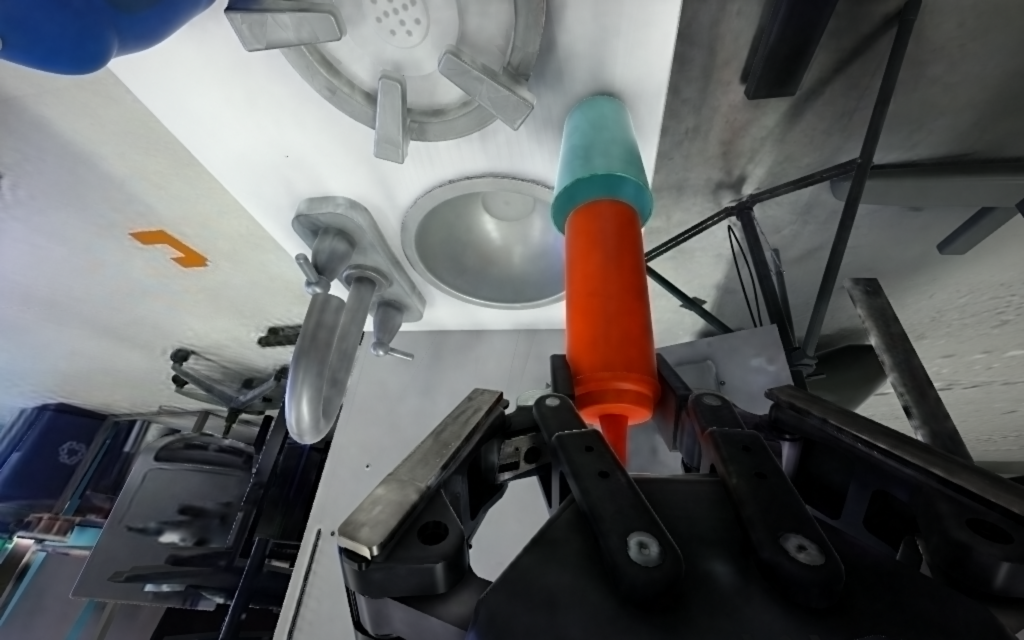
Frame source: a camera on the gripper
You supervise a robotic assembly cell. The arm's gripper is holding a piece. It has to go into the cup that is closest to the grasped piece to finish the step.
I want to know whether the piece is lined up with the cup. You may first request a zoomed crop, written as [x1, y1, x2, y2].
[380, 0, 820, 440]
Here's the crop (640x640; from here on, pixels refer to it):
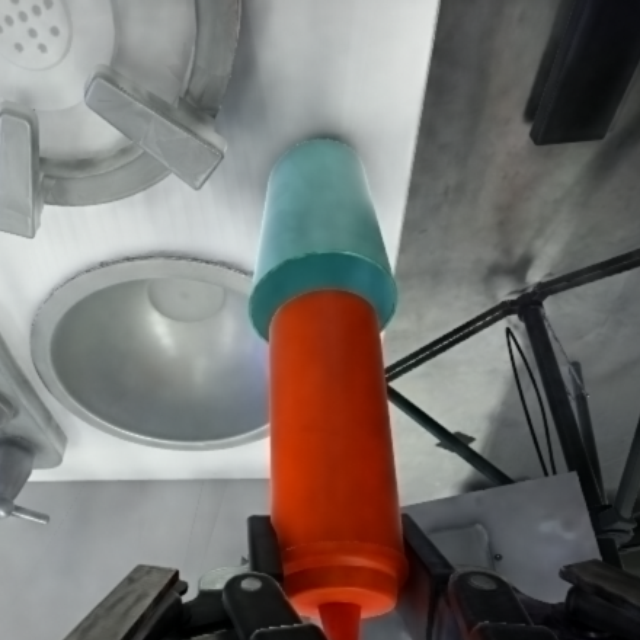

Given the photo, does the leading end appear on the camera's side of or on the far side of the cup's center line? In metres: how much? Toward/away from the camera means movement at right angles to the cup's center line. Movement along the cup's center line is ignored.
0.000 m

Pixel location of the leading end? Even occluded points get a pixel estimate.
(322, 327)

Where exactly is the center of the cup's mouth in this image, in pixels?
(321, 309)

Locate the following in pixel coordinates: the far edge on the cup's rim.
(323, 355)

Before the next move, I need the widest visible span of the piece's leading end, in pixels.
110 px

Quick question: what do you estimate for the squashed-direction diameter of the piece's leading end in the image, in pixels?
74 px

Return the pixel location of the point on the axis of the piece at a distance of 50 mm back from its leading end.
(330, 458)

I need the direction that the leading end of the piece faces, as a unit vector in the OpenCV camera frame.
[0.06, -0.87, 0.49]

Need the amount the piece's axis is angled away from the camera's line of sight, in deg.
47 degrees

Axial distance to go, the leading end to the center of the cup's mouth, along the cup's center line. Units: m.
0.008 m

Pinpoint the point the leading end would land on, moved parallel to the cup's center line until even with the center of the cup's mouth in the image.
(321, 309)

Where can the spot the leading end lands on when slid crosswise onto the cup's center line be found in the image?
(322, 327)
